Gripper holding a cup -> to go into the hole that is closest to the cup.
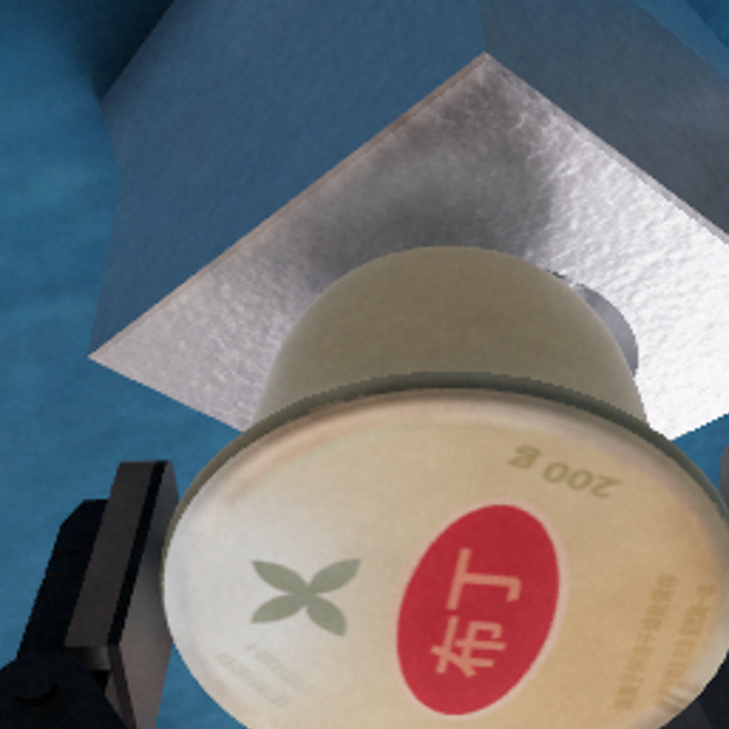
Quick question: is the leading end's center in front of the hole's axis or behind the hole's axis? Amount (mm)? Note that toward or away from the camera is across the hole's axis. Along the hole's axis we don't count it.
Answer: 20.8 mm in front
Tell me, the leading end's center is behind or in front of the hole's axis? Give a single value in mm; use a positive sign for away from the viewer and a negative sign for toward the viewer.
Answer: -20.8
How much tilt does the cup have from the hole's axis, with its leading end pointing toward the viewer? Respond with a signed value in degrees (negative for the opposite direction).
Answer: -16
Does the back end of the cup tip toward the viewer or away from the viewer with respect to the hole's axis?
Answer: toward
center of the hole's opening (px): (465, 370)
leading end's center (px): (448, 377)
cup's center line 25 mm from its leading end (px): (449, 483)
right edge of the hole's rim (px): (638, 365)
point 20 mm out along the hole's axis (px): (468, 463)
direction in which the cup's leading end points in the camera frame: [0.03, -0.56, 0.83]
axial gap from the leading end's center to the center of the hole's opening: 16.3 mm
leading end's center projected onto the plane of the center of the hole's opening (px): (447, 300)
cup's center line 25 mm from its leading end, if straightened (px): (451, 512)
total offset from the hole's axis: 21.0 mm
